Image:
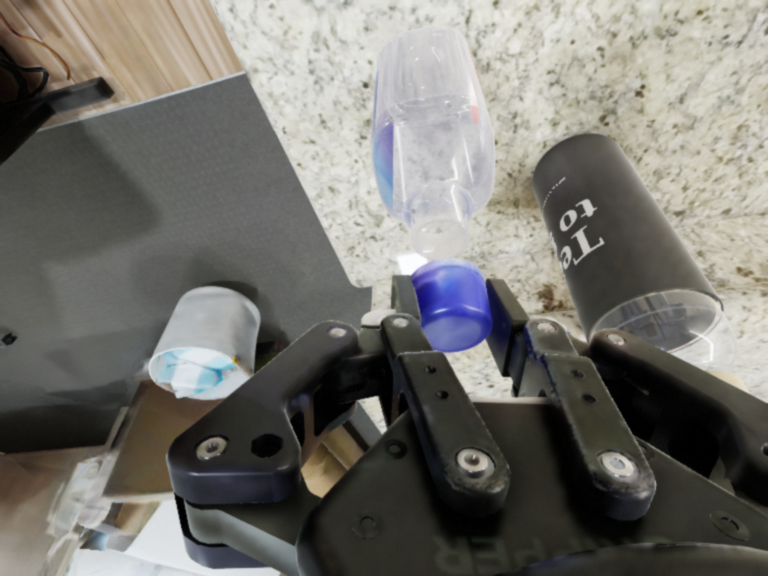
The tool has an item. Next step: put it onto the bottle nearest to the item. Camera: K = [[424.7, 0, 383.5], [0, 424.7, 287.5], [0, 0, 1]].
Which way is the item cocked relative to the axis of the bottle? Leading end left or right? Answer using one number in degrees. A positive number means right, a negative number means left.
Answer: -1
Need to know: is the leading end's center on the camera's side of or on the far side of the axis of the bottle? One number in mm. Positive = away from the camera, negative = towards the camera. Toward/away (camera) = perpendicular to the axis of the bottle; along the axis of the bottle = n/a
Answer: 1.7
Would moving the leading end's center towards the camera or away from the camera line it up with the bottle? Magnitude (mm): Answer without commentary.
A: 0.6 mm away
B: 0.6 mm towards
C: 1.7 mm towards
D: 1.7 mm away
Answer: C
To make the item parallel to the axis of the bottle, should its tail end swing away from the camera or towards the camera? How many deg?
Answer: 1° towards
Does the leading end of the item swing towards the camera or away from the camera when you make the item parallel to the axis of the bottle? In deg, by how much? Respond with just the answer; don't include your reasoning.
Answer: 1° away
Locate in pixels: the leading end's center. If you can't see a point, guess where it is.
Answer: [445, 285]
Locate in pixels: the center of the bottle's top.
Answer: [440, 239]
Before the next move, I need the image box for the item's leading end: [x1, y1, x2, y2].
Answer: [407, 257, 484, 308]
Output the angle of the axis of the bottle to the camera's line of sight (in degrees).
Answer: 43
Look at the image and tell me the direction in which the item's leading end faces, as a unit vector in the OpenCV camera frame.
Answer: [-0.01, -0.76, 0.65]
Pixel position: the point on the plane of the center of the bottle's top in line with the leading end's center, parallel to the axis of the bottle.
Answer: [441, 242]
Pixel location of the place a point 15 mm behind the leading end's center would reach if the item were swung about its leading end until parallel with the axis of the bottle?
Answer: [448, 314]
